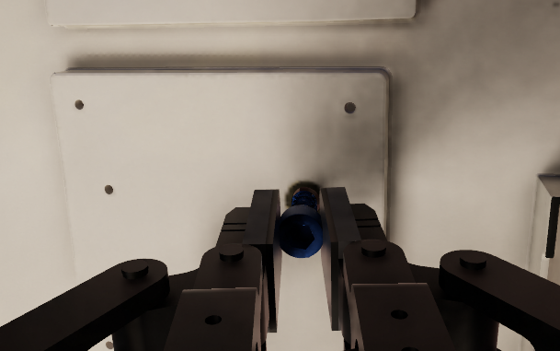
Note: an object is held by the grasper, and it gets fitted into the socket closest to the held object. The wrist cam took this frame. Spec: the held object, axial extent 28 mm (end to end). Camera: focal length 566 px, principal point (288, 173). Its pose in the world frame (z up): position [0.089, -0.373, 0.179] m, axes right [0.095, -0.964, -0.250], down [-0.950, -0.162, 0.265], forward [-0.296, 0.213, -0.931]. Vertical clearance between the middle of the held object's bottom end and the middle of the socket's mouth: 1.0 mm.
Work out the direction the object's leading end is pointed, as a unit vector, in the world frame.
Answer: [-0.02, 0.19, -0.98]
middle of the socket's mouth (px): (306, 201)
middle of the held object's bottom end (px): (304, 202)

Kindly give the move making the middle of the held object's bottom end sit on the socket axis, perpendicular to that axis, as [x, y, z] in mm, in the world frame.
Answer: [-0.1, -0.3, 0.0]

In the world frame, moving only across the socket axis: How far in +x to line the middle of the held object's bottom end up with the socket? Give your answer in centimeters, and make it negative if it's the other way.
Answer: -0.01
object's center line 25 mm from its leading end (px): (300, 232)
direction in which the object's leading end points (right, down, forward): [0.06, -0.27, 0.96]
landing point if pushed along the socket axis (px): (305, 201)

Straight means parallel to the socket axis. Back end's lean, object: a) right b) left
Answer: a

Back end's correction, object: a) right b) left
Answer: b
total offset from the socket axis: 0.03 cm
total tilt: 11 degrees
